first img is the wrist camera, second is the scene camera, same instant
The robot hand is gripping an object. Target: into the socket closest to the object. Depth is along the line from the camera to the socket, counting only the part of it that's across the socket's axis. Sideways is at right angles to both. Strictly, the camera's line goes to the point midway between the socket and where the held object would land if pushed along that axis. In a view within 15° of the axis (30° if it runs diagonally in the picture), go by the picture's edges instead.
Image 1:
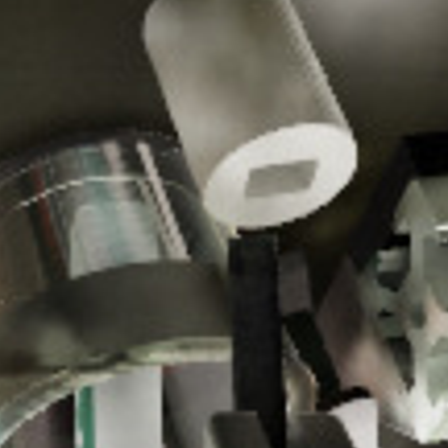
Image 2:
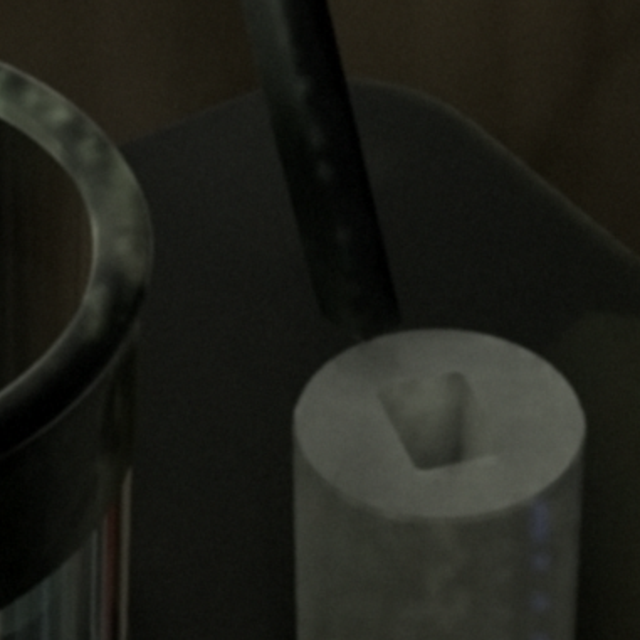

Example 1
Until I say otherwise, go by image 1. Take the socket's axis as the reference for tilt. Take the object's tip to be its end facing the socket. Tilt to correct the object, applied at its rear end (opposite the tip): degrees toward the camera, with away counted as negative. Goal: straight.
2.4°
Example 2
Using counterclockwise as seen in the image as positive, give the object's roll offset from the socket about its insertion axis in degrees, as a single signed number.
14.2
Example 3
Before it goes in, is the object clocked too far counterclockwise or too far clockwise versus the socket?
counterclockwise
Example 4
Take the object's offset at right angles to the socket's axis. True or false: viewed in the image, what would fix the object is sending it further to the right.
True
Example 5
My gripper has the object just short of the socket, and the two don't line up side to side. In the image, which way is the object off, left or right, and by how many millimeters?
Left, 7.4 mm
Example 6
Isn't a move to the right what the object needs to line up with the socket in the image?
Yes
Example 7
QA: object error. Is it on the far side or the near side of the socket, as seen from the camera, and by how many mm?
Far side, 2.2 mm
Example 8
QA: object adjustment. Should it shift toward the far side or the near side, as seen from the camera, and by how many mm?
Near side, 2.2 mm
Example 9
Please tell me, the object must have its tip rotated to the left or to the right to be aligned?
To the left.
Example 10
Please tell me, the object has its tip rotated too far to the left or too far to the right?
Too far to the right.
